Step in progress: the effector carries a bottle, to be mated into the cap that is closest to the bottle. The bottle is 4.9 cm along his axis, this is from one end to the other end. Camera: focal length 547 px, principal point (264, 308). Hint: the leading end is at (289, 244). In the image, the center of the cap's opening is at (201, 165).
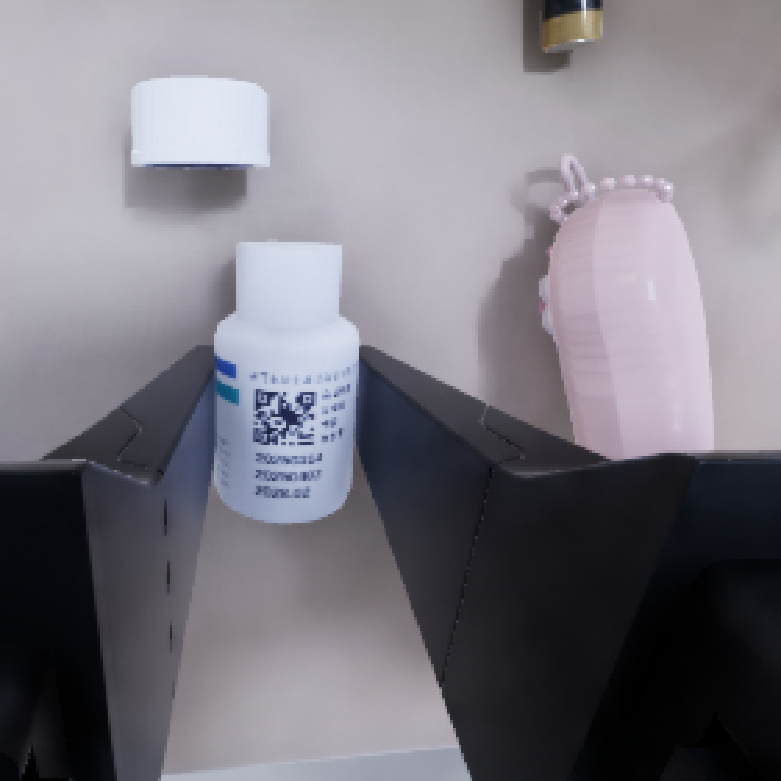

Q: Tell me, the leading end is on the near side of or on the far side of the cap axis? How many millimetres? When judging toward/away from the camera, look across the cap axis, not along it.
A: Hard to tell from this view: probably between 17.0 mm to the near side and 6.0 mm to the far side. A closer look or another angle would help.
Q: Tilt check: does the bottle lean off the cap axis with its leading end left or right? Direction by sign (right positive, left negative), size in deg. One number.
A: 0.8
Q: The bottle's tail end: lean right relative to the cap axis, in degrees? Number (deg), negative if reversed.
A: -0.8
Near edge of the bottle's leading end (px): (294, 248)
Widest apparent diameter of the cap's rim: 118 px
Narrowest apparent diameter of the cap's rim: 5 px
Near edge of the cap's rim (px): (196, 163)
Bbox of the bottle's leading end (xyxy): [237, 241, 341, 249]
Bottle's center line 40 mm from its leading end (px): (283, 449)
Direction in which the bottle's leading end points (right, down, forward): [0.02, -0.98, -0.18]
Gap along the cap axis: 13.9 mm
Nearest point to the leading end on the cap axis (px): (202, 242)
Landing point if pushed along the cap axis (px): (291, 166)
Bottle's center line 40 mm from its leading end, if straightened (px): (285, 447)
